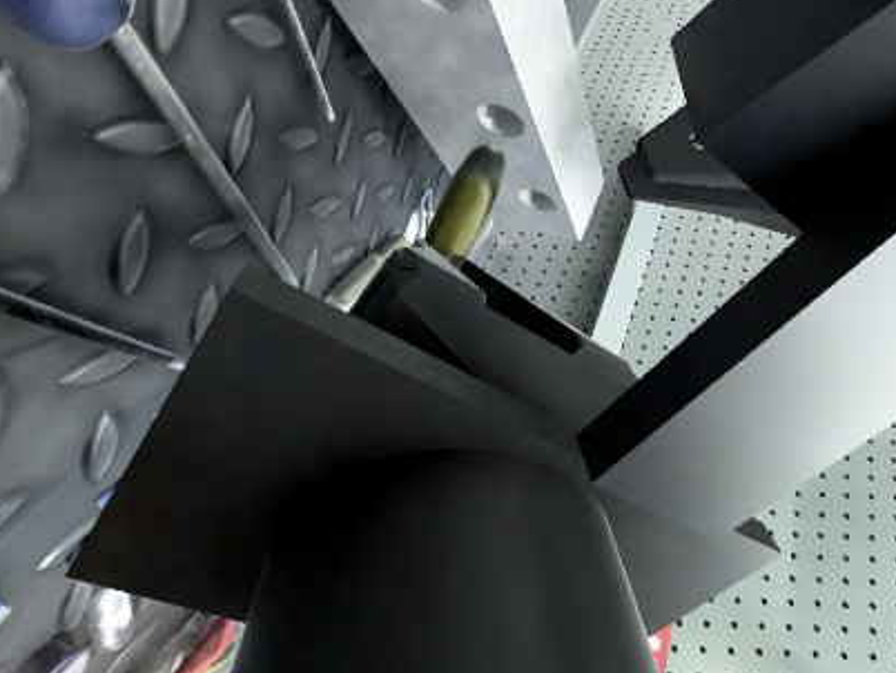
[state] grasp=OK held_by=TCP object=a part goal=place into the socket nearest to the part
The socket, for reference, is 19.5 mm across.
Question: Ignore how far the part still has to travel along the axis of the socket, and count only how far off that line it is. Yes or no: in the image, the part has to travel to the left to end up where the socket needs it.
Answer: Yes
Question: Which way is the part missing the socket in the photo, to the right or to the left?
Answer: It's missing it to the right.
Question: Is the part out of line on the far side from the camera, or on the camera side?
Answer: On the far side from the camera, 6.0 mm.
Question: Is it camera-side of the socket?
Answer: No.
